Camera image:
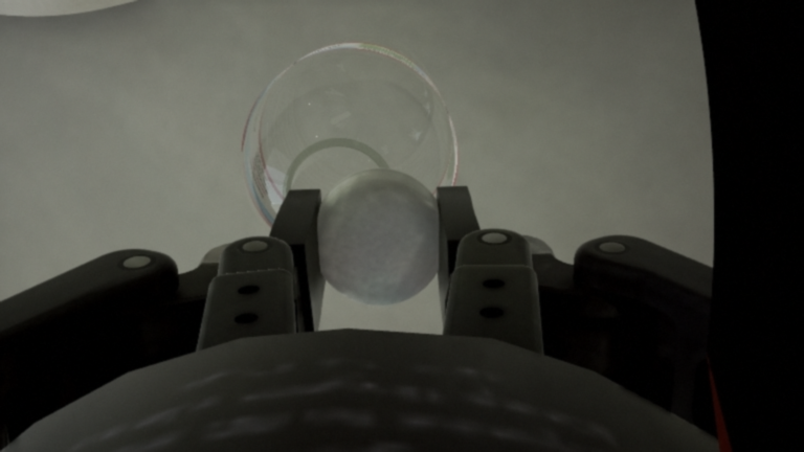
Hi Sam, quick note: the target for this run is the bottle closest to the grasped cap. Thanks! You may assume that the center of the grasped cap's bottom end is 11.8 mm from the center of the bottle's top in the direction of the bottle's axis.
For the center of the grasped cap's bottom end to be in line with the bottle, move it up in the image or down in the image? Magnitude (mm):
2.9 mm up
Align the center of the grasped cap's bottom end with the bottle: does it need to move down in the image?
No
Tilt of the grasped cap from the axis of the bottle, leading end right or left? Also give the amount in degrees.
0 degrees
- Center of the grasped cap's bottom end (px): [380, 230]
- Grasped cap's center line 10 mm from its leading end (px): [378, 243]
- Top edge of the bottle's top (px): [335, 157]
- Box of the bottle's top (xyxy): [288, 157, 384, 250]
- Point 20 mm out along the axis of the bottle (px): [330, 227]
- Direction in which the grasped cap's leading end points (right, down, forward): [0.00, -0.28, 0.96]
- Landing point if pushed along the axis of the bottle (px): [381, 216]
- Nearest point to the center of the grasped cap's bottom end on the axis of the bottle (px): [332, 217]
